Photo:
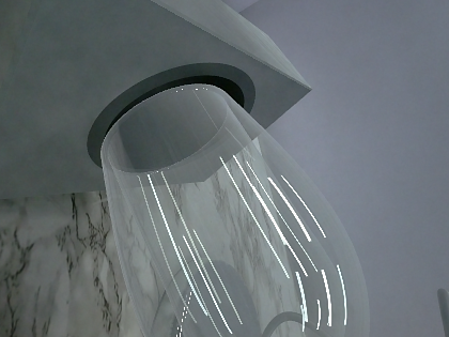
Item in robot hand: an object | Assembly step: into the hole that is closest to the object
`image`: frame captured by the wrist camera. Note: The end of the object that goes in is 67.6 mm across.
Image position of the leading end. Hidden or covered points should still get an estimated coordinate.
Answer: [172, 135]
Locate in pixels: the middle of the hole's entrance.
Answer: [180, 129]
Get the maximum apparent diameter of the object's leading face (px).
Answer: 143 px
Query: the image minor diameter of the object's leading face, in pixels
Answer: 73 px
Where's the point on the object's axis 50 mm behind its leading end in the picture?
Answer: [231, 244]
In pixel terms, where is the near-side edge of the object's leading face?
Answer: [152, 94]
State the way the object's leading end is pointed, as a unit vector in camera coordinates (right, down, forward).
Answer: [-0.49, -0.75, 0.44]
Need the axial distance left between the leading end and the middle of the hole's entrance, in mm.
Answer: 7.6 mm
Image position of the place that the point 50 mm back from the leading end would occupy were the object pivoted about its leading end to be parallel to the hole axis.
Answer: [222, 249]
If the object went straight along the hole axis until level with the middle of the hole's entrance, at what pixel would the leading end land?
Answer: [166, 121]
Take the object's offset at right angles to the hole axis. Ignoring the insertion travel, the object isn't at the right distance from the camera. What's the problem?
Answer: It's too close to the camera.
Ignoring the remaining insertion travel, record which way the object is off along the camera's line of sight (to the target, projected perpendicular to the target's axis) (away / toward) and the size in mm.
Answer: Toward, 11.7 mm
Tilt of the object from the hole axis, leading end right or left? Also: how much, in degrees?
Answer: Left, 4°
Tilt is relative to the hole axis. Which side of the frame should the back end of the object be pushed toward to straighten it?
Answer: Left
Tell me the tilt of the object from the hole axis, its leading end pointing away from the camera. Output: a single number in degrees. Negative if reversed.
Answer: 0
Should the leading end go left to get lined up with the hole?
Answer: No
